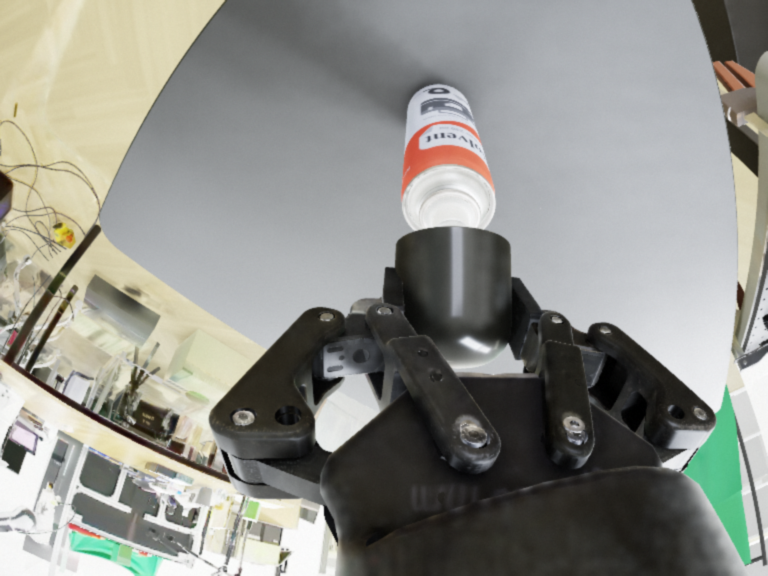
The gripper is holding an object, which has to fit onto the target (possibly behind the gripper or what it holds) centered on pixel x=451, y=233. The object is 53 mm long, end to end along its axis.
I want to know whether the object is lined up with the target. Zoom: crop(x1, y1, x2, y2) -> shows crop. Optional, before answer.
crop(330, 140, 610, 420)
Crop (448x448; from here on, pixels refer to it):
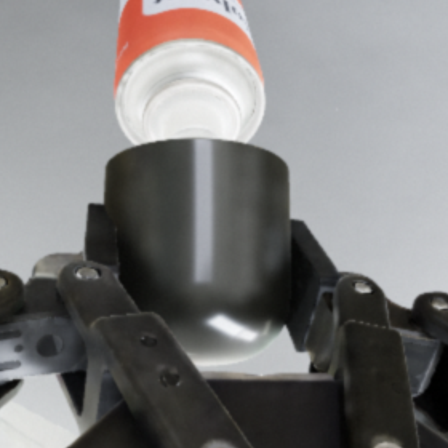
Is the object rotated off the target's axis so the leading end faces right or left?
Right
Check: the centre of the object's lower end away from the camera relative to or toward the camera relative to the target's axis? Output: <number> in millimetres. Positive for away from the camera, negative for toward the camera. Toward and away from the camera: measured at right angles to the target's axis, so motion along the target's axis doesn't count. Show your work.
Leading end at (197, 173), target at (194, 150)
Gap along the axis ≈ 15.2 mm
Pushed straight on, it lands at (194, 140)
Its miss has a component of 9.8 px toward the camera
Scale that way ≈ 2.56 px/mm
Offset = 9.8 / 2.56 = 3.8 mm
Final answer: -3.8
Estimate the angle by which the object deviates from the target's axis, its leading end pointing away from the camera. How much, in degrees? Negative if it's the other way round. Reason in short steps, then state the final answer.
If it were straight, the object would be seen about 42° from end-on
It's seen about 70° from end-on
Its back end leans 70 - 42 = 28° away from the camera, so its leading end points toward the camera
Final answer: -28
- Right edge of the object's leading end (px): (288, 174)
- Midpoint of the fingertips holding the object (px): (191, 237)
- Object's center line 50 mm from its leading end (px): (193, 352)
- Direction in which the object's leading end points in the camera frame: [0.06, -0.97, 0.23]
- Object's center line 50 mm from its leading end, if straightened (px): (206, 320)
